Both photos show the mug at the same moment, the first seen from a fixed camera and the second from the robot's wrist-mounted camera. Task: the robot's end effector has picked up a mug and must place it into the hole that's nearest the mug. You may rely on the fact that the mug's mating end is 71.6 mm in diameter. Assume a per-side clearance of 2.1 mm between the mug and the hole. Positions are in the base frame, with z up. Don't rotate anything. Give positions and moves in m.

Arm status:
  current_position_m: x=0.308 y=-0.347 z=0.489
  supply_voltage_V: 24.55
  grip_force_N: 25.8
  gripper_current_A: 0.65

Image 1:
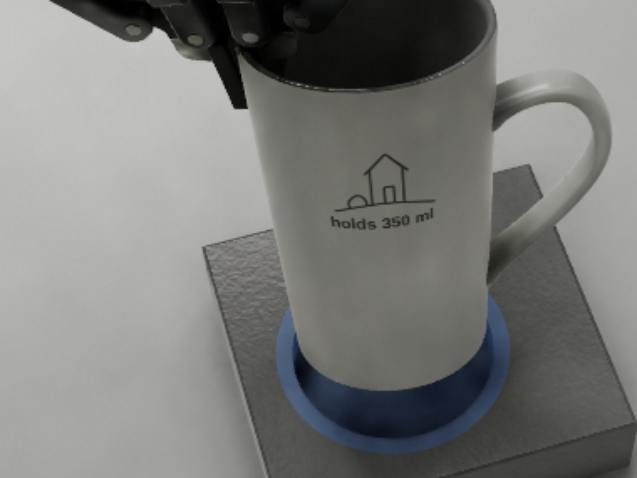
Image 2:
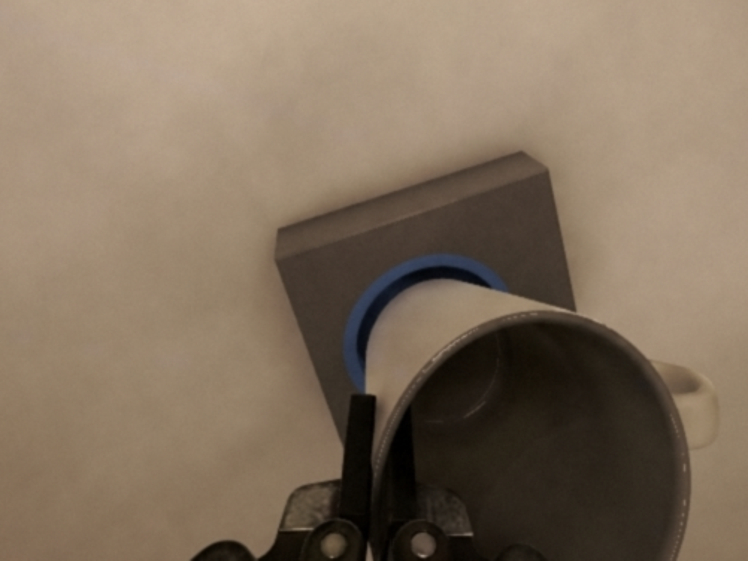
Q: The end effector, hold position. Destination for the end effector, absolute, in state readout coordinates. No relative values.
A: x=0.308 y=-0.347 z=0.489
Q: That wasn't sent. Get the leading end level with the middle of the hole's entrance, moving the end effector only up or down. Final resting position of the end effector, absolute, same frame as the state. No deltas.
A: x=0.308 y=-0.347 z=0.474
